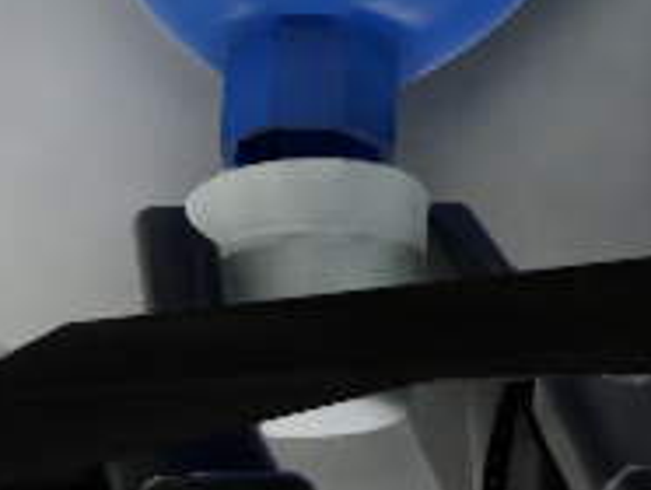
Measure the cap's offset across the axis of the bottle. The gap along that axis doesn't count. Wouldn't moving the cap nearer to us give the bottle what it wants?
No

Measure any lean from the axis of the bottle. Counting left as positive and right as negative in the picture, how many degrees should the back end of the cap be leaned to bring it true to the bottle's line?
6°

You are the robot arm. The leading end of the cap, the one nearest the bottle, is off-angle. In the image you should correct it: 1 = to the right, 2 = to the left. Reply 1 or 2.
1
